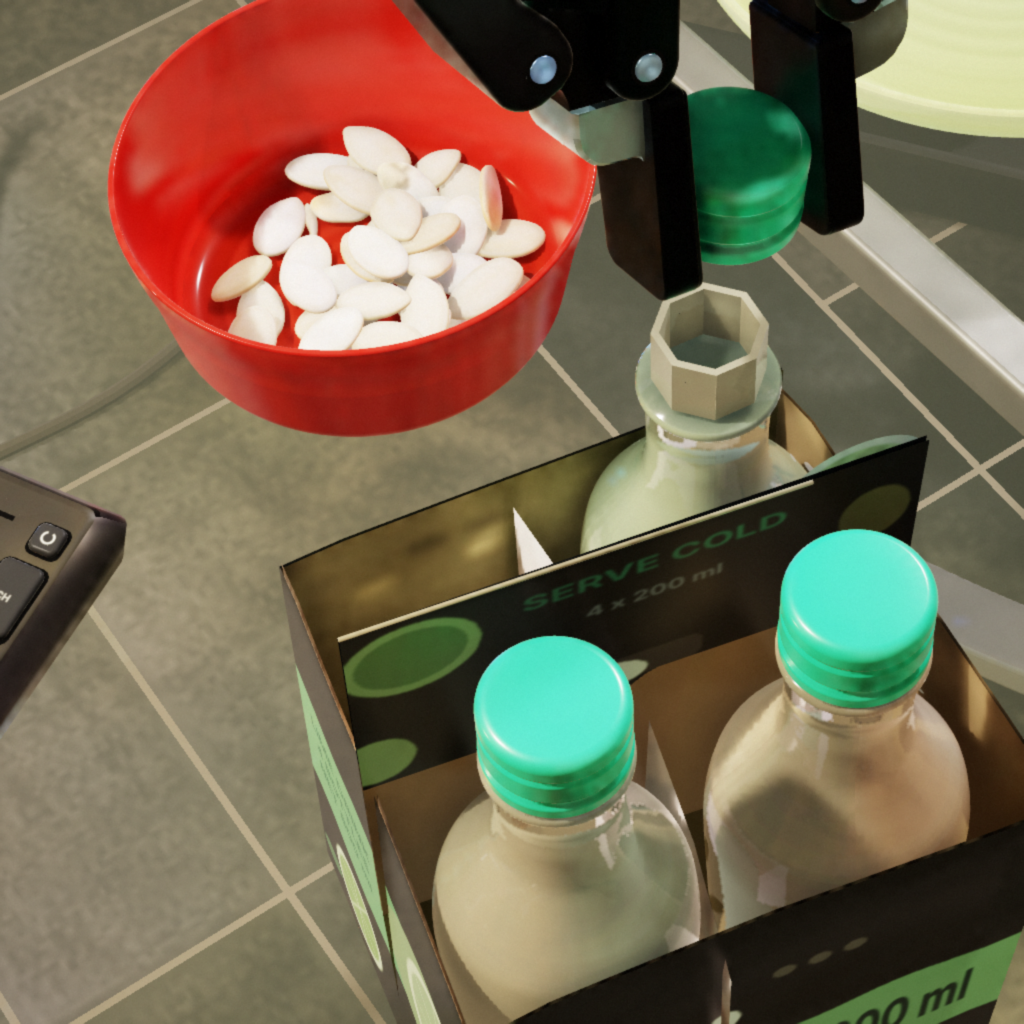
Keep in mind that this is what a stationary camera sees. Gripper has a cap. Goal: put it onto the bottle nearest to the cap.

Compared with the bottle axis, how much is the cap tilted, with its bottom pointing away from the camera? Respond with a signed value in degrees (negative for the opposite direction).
-2
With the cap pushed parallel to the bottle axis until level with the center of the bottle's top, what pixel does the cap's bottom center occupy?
(720, 324)
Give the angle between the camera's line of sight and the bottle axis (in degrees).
38°
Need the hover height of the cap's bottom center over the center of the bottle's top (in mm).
31.5 mm
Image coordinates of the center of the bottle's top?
(709, 328)
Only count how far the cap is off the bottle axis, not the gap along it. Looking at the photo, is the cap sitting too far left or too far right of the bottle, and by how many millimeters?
Too far right, 2.0 mm
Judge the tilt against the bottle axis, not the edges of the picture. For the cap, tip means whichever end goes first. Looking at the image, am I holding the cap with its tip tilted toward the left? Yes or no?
Yes
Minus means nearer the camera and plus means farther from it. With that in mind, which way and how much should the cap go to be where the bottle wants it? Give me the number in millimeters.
-0.9 mm
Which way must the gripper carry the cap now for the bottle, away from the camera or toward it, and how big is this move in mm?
Toward the camera, 0.9 mm.
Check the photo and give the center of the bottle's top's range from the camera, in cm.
48.3 cm
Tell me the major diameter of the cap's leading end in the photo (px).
155 px
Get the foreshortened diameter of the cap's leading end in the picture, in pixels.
114 px
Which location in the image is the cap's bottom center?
(724, 208)
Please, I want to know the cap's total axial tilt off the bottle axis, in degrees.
5°
